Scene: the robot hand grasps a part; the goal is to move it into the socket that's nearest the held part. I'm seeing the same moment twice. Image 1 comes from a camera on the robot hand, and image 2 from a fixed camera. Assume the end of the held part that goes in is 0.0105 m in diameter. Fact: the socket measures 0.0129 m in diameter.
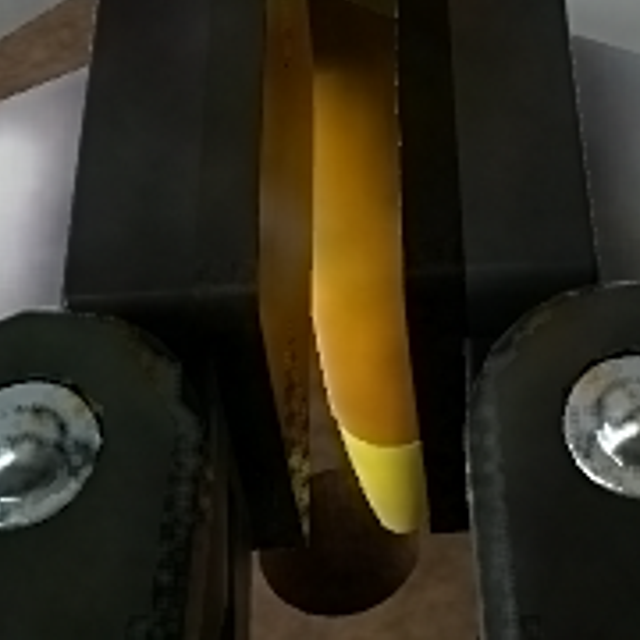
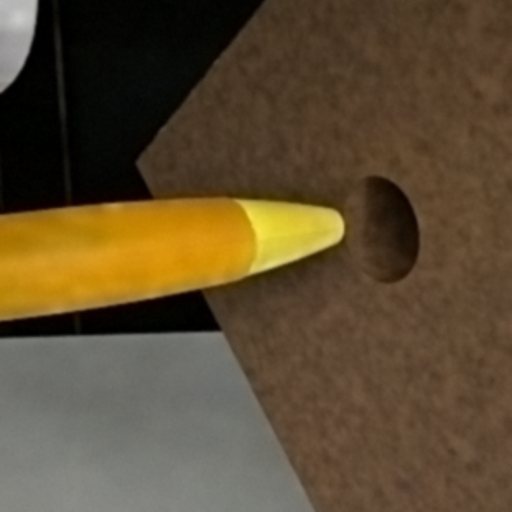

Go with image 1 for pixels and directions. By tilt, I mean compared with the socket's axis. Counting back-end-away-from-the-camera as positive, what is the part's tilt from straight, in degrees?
-4 degrees

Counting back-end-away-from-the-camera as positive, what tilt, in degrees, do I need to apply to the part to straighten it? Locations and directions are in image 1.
4 degrees

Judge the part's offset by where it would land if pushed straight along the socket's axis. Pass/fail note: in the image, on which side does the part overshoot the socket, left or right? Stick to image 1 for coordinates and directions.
Right

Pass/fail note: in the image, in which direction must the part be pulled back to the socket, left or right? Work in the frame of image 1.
Left

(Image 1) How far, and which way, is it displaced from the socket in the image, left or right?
5.2 mm right
